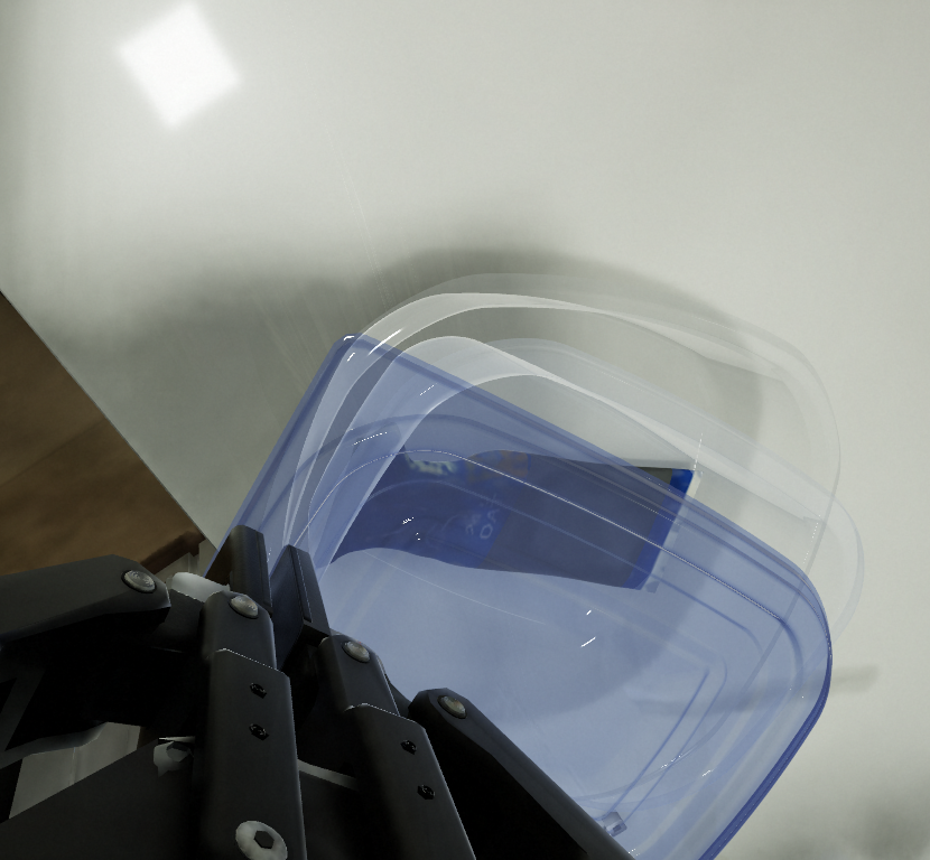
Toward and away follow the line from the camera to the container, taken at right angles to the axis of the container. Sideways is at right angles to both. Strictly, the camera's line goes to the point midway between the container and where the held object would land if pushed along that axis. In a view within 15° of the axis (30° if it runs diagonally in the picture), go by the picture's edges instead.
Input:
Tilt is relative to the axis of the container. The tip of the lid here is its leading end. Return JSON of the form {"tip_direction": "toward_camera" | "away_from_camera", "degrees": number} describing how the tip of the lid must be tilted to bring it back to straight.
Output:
{"tip_direction": "toward_camera", "degrees": 6}
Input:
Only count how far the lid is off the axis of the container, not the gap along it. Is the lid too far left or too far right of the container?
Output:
left
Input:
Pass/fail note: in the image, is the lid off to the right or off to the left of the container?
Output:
Off to the left
